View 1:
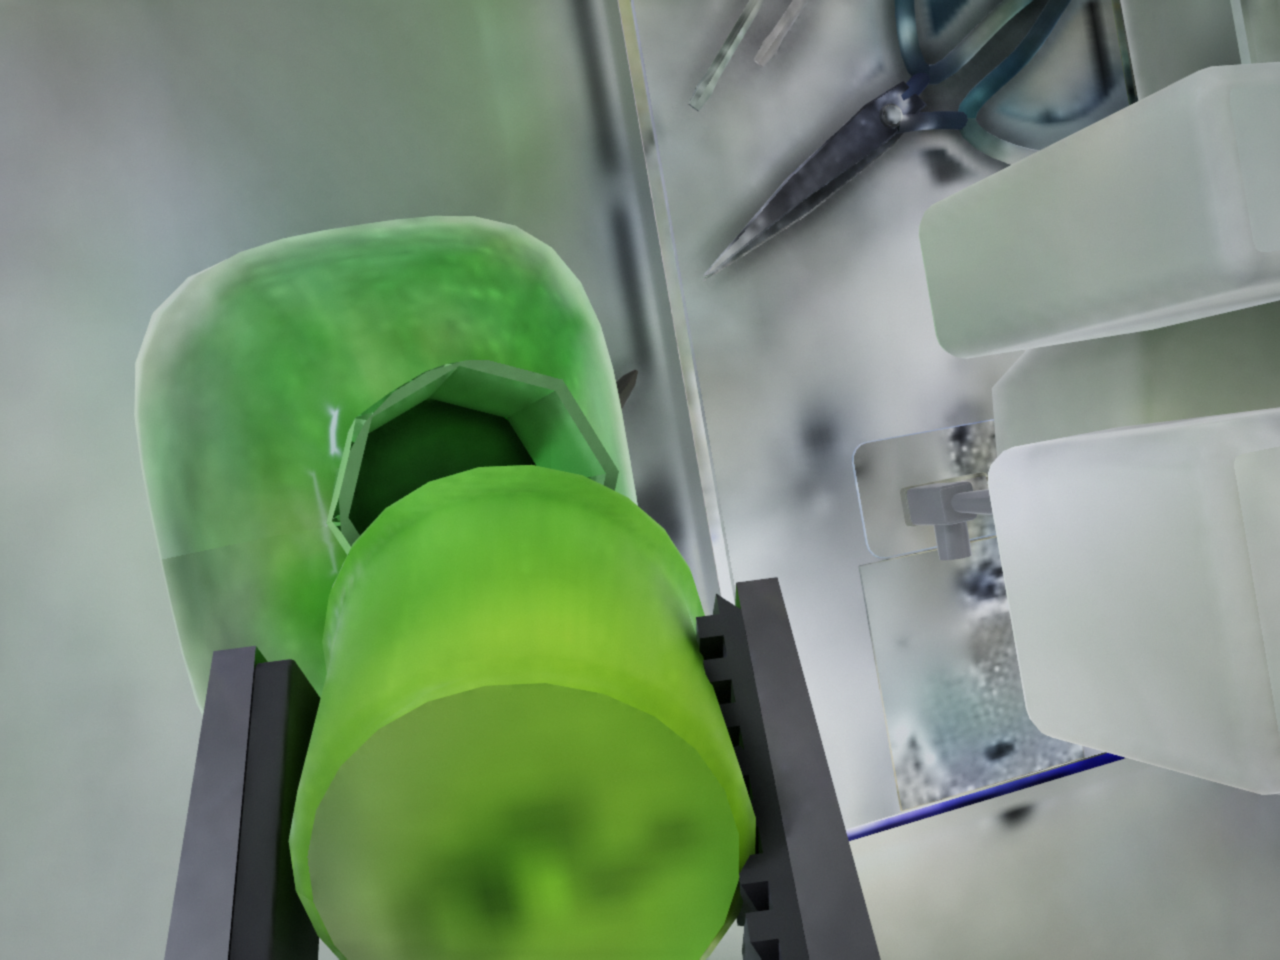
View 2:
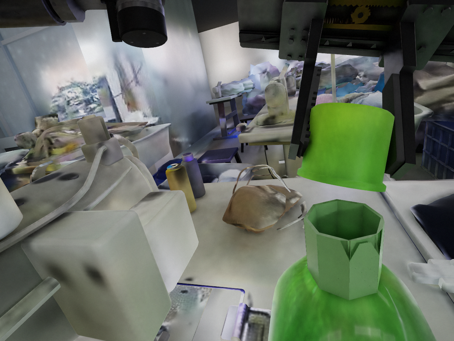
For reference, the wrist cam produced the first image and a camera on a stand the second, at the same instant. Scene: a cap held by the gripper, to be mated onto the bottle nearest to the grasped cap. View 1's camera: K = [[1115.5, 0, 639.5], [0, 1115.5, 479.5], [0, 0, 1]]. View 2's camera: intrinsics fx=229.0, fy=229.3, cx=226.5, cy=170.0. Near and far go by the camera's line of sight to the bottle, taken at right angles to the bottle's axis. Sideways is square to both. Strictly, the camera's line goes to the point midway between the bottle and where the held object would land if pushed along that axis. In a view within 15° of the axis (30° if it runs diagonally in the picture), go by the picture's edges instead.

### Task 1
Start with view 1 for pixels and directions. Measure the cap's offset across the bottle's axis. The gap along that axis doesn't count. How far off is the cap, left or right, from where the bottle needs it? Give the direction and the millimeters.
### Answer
2.2 mm right
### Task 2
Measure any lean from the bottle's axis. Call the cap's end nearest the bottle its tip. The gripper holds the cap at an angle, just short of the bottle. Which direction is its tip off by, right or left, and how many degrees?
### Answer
Right, 13 degrees
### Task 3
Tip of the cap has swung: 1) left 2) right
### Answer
2
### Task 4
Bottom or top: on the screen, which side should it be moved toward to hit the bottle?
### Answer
top
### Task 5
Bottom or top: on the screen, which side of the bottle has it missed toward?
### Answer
bottom
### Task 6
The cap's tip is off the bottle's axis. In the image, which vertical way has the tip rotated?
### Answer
Up
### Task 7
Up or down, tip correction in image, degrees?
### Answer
Down 21°
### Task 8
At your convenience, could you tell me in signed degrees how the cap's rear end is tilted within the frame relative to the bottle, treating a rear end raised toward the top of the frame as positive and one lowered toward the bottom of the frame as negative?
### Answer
-21°
